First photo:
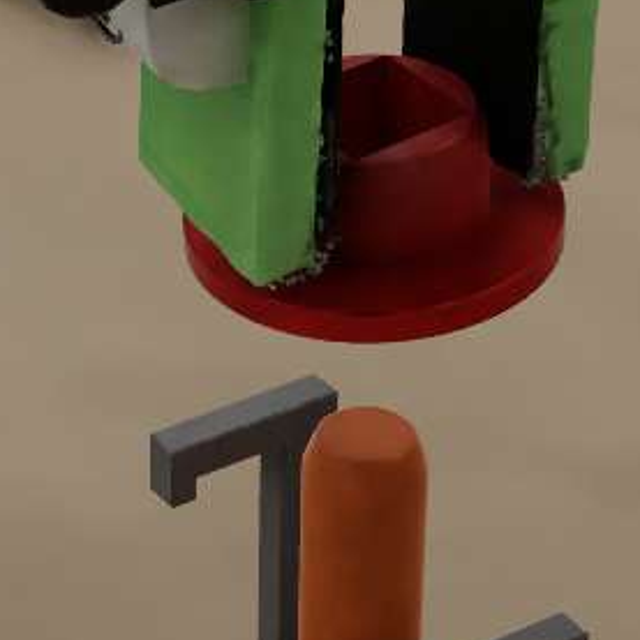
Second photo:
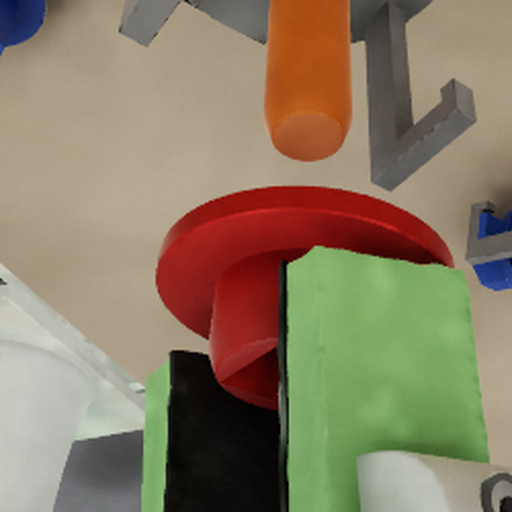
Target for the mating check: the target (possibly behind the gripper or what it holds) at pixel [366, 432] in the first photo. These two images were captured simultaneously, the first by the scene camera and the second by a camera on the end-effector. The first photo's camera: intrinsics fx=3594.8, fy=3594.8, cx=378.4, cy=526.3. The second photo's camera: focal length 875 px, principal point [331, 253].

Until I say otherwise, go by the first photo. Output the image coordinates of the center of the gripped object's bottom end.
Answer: [374, 237]
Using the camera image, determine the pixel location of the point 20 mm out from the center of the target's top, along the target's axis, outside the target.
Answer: [371, 276]
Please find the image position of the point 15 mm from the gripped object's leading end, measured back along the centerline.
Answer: [370, 114]
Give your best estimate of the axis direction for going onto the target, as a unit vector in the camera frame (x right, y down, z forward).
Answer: [-0.03, 0.81, 0.59]
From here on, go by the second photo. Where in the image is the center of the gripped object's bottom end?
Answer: [307, 272]
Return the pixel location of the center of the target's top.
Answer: [307, 138]
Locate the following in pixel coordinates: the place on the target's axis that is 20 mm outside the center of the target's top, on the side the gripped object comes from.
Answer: [305, 242]
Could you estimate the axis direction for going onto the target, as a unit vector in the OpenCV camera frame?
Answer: [0.00, -0.81, 0.59]
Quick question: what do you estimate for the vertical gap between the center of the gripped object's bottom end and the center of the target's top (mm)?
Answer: 25.1 mm
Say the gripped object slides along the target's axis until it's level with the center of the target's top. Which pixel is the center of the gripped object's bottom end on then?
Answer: [309, 139]
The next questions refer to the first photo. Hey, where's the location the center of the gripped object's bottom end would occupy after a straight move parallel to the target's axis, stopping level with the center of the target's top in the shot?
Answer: [368, 434]
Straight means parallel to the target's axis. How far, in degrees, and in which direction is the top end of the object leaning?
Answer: 3° to the left
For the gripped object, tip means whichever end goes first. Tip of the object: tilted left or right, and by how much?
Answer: Right by 3°
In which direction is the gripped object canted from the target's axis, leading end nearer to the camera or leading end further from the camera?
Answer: further
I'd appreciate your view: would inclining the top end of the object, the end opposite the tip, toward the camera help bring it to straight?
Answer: No
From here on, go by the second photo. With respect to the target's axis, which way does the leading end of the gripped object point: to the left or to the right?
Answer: right
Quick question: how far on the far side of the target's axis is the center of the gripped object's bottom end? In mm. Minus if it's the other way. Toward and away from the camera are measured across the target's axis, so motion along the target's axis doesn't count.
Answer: 0.2
